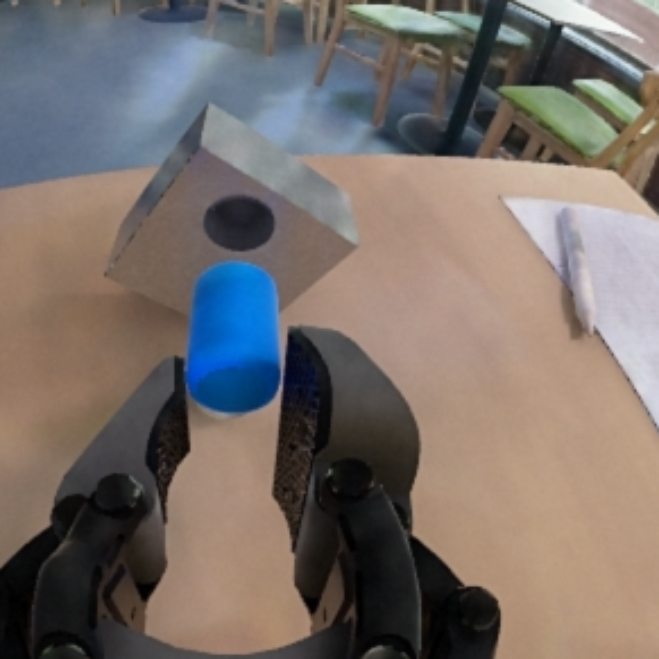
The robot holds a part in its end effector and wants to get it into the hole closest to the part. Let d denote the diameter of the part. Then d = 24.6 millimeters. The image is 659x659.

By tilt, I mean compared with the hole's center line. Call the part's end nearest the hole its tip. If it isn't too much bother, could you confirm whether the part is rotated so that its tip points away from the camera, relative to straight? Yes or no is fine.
Yes
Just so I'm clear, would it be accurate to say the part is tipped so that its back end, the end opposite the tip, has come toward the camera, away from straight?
Yes
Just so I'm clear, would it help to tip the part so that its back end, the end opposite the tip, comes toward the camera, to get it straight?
No
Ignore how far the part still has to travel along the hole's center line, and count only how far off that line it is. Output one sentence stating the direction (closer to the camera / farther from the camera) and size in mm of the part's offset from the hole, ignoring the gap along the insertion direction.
The part is 3 mm closer to the camera.
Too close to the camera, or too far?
Too close.
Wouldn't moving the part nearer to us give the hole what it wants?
No
